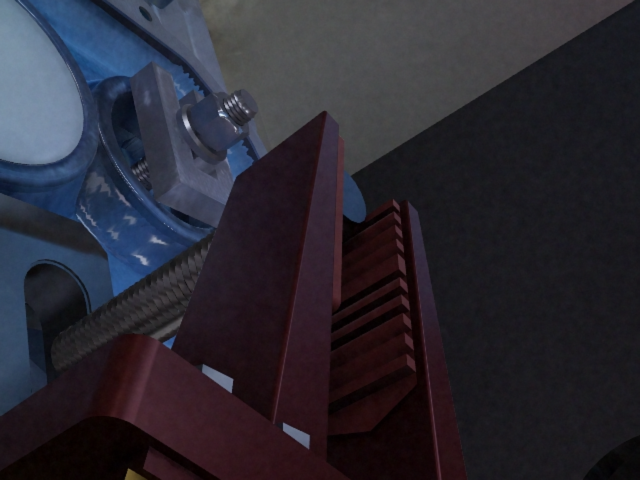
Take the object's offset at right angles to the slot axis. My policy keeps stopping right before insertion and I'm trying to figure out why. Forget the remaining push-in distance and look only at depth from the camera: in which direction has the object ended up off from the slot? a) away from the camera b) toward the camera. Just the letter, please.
a
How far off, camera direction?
0.6 mm too far from the camera.
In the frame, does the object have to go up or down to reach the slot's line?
It has to go up in the frame.
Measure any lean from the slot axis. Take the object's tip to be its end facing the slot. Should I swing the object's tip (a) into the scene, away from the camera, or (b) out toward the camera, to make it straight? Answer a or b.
b
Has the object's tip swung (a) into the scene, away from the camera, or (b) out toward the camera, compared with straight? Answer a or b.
a
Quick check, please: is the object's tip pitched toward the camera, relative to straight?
No
